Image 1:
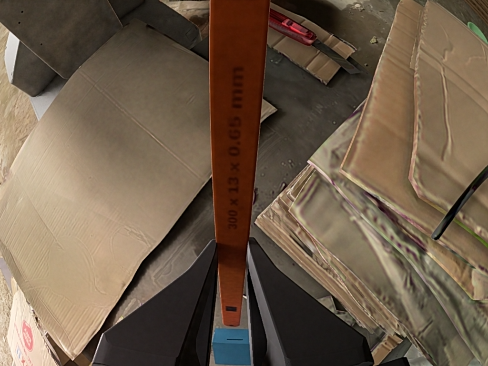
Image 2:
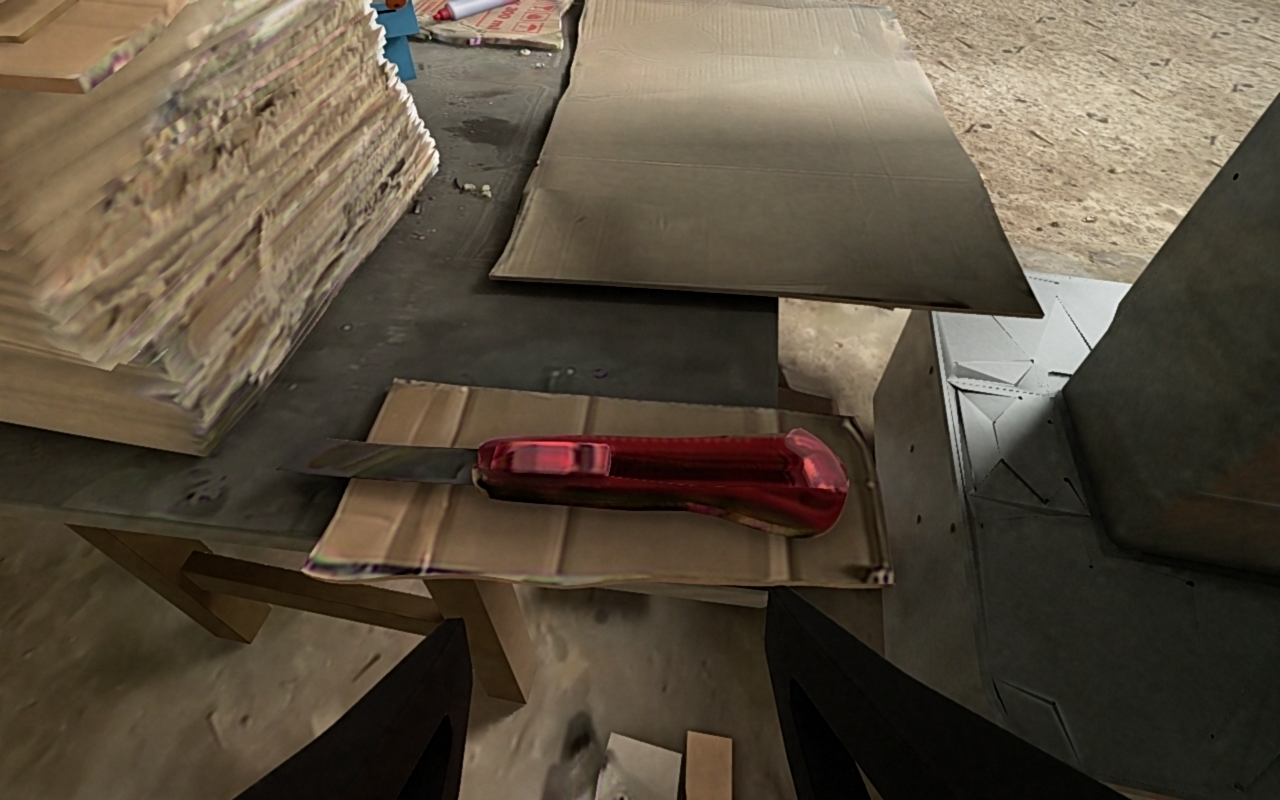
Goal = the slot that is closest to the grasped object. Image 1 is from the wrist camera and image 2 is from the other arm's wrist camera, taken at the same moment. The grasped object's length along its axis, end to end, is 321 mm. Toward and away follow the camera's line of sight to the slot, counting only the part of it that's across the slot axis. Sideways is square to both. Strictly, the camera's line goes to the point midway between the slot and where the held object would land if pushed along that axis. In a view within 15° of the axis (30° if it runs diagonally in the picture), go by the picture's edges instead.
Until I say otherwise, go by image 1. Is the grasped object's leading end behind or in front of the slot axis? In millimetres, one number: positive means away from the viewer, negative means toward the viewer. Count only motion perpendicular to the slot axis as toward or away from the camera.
0

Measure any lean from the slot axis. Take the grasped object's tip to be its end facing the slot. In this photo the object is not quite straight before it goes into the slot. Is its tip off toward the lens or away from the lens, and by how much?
Away from the lens, 31°

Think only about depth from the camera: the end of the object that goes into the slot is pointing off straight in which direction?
Away from the camera

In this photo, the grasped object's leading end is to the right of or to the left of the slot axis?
Left

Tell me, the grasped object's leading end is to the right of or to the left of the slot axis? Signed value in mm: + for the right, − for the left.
-2
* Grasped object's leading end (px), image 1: (231, 326)
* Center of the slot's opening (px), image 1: (234, 339)
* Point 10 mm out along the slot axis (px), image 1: (234, 332)
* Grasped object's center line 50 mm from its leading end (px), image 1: (231, 307)
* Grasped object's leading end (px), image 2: (396, 9)
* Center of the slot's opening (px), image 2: (385, 11)
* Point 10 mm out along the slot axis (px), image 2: (389, 11)
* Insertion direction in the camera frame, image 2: [-0.57, -0.40, 0.71]
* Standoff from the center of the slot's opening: 18 mm
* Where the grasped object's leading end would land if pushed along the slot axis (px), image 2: (388, 10)
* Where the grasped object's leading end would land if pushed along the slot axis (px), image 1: (232, 339)
